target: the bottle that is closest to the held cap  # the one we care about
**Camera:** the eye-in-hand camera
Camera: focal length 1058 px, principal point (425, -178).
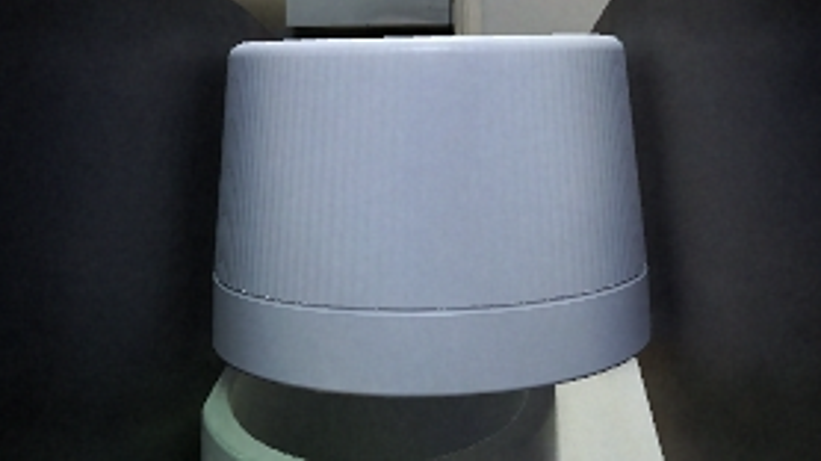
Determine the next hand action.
Tilt the held cap's top 11 degrees to the near side, pivoting on its lower end. Shift the held cap 3.8 mm left. Then slide it straight on.
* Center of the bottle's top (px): (379, 379)
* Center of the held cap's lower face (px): (431, 331)
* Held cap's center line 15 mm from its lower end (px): (427, 114)
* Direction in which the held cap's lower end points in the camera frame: [0.02, 0.98, -0.21]
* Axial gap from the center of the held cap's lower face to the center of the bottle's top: 3.3 mm
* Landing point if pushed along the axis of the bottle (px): (432, 378)
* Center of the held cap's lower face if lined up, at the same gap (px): (378, 332)
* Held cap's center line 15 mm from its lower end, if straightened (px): (428, 120)
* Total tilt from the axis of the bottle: 11 degrees
